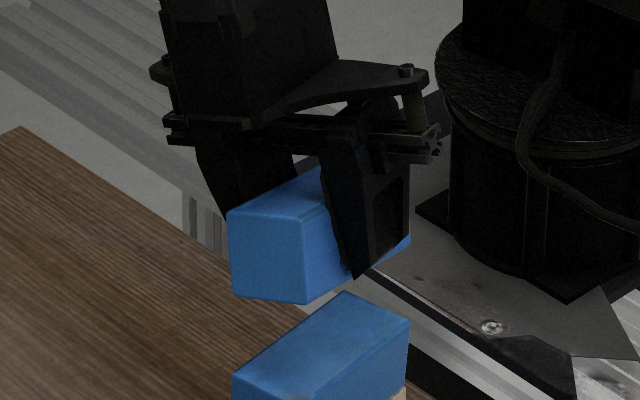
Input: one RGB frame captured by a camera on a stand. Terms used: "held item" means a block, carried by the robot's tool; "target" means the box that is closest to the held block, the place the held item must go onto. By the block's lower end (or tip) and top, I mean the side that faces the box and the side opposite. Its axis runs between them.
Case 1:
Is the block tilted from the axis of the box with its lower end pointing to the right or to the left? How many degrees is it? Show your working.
Lower end at [323, 271]
20 mm back along its center line: [317, 212]
If it were straight, that would be at [325, 221]
The difference has a component of 8.1 px to the left
At about 3.13 px/mm, that's 8.1 / 3.13 = 2.6 mm
Its top leans asin(2.6 / 20) = 7° that way, so its lower end points to the right
Final answer: 7° right

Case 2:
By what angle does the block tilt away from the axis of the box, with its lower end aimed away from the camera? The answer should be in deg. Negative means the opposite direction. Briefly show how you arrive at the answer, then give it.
If it were straight, the block would be seen about 53° from end-on
It's seen about 71° from end-on
Its top leans 71 - 53 = 18° further from the camera, so its lower end points nearer to the camera
Final answer: -18

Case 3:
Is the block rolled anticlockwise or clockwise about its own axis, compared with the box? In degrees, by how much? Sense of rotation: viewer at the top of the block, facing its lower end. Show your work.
Across its lower end, its midline runs from [287, 266] to [361, 276]
Matched to the box, that would run from [289, 265] to [359, 277]
So it's rolled about 5° anticlockwise
Final answer: 5° anticlockwise
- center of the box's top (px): [322, 345]
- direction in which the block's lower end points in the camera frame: [0.11, 0.95, 0.29]
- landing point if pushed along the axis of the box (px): [321, 346]
